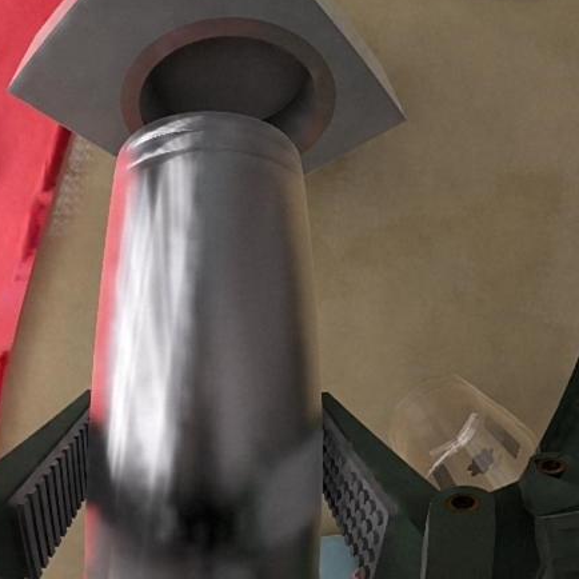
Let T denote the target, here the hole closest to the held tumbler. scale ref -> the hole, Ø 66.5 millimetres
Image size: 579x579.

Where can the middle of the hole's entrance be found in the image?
(229,111)
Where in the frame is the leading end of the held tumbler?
(208,164)
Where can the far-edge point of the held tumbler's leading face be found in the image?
(211,203)
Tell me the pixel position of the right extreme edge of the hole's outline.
(317,110)
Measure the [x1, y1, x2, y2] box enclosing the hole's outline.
[139, 35, 317, 167]
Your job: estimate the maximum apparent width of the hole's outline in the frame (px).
179 px
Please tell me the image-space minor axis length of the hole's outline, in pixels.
131 px
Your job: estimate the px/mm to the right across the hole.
2.7
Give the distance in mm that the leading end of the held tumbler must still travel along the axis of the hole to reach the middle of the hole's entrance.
20.2 mm
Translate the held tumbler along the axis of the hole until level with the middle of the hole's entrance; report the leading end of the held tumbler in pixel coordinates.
(209,122)
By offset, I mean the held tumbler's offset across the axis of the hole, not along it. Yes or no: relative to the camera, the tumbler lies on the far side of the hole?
Yes
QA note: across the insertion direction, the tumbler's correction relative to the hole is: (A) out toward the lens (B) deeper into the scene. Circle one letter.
A
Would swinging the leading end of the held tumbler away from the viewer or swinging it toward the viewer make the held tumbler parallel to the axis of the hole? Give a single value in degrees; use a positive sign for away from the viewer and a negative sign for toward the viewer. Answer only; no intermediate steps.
7.3
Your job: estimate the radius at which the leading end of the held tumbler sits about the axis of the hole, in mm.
9.5 mm
